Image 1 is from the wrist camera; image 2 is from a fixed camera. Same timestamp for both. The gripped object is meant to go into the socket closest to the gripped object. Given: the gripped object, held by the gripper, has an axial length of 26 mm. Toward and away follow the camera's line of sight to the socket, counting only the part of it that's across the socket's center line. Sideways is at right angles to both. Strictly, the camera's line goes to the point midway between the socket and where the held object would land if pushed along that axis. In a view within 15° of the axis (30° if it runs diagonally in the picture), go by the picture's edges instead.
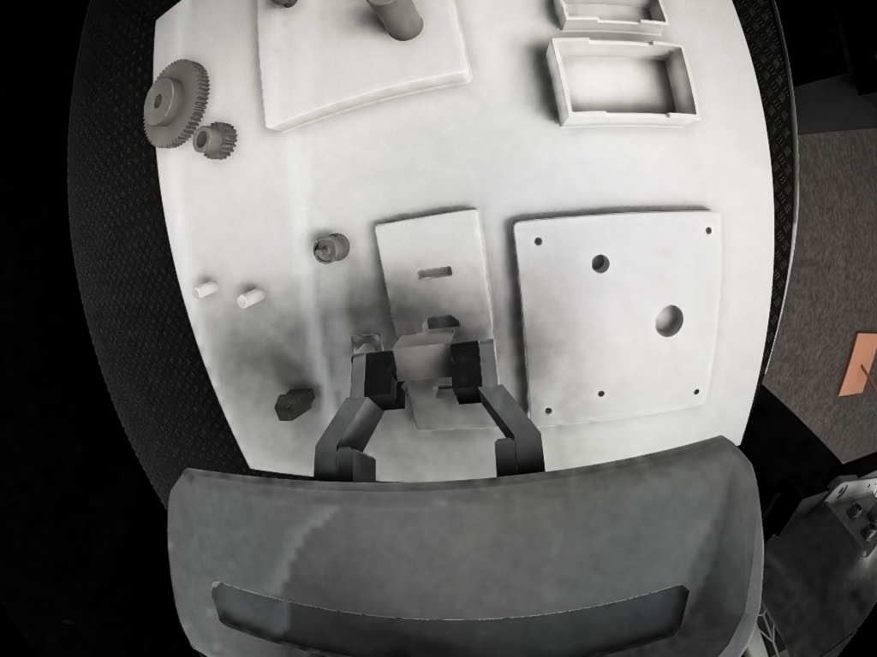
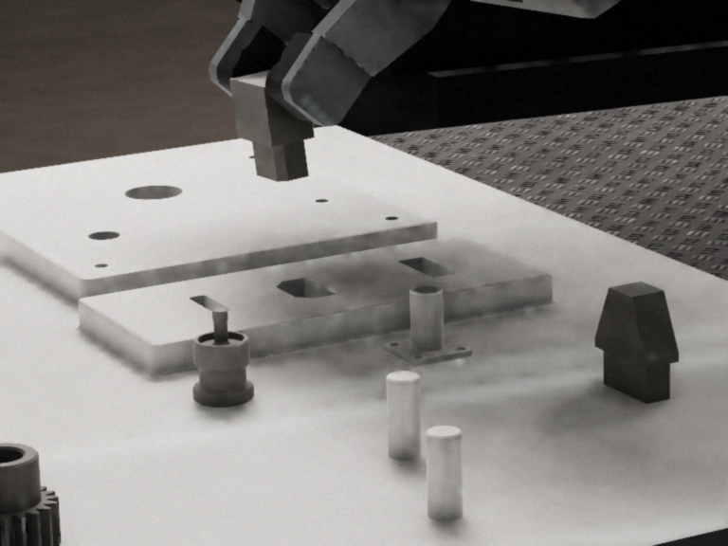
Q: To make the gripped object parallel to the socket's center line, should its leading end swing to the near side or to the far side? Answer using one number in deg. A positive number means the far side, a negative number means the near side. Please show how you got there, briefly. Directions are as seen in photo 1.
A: Leading end at [433, 340]
20 mm back along its center line: [426, 357]
If it were straight, that would be at [423, 361]
The difference has a component of 5.0 px to the near side
At about 2.47 px/mm, that's 5.0 / 2.47 = 2.0 mm
Its back end leans asin(2.0 / 20) = 6° that way, so its leading end points to the far side
=> -6
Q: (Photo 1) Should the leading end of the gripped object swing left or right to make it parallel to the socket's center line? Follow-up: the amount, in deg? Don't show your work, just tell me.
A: 1° right
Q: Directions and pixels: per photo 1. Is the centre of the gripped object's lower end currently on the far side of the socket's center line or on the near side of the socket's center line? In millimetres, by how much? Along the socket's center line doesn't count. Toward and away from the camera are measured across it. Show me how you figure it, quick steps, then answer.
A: Photo 1: leading end at [433, 340], socket at [440, 325]
Photo 2: leading end at [281, 175], socket at [303, 288]
Let g be the gap along the axis, d the offset away from photo 1's camera, and s the offset to the right in photo 1
s ≈ -0.4 mm
In photo 1 it looks 6.9 mm out along the axis: 0.37 g + 0.93 d = 6.9
In photo 2 it looks 29.7 mm out along the axis: 0.96 g - 0.03 d + 0.28 s = 29.7
Solving: g = 30.9 mm, d = -4.9 mm
=> 4.9 mm to the near side
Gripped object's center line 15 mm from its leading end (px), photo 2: [273, 119]
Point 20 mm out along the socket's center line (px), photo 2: [300, 215]
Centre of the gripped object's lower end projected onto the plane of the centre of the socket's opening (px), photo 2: [285, 289]
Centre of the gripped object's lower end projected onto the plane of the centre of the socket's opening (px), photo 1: [444, 317]
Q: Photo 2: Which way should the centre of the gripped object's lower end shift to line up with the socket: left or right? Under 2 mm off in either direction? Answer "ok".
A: Right
